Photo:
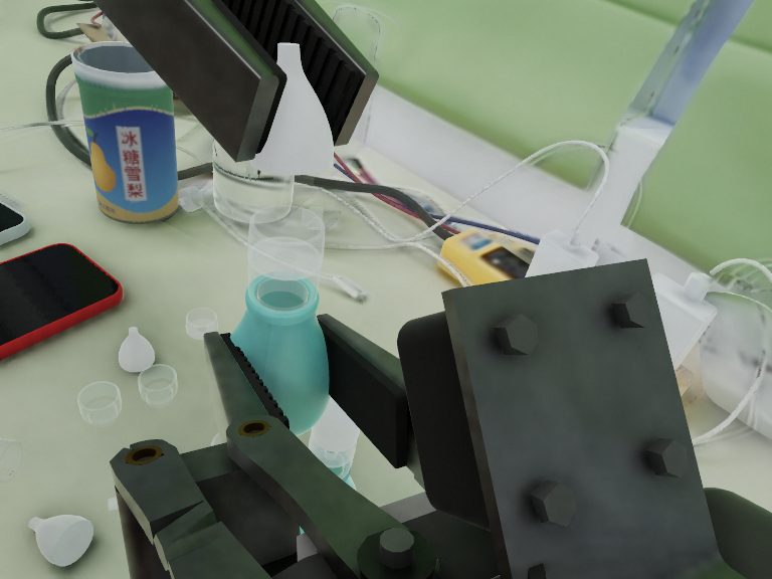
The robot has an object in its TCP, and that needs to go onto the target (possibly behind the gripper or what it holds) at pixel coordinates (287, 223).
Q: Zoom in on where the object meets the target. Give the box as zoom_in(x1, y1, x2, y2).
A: zoom_in(110, 0, 420, 310)
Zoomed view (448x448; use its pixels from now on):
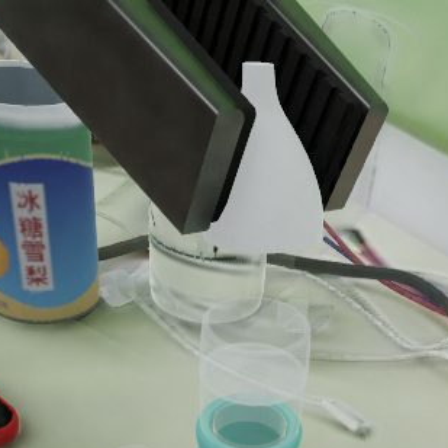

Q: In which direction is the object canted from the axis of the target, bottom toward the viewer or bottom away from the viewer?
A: toward

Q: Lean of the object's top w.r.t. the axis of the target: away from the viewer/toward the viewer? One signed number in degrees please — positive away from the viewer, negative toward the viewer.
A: 10.2

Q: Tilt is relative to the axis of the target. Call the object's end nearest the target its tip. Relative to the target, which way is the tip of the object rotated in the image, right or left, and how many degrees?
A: Right, 6.1 degrees

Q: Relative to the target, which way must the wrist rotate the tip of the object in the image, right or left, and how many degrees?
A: Left, 6.1 degrees

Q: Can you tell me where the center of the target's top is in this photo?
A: (257, 323)

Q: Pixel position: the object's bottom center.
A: (262, 235)

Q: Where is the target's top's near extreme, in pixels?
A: (254, 354)

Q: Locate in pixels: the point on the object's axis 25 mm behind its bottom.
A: (258, 71)

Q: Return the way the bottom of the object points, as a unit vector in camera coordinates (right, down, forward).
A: [-0.06, 0.87, 0.49]

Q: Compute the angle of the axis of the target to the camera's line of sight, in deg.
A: 57.1°

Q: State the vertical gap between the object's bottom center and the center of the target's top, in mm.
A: 16.9 mm

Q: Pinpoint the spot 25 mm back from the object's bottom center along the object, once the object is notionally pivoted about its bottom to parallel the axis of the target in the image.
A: (275, 79)

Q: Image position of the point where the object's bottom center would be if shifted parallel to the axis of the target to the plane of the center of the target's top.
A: (255, 321)
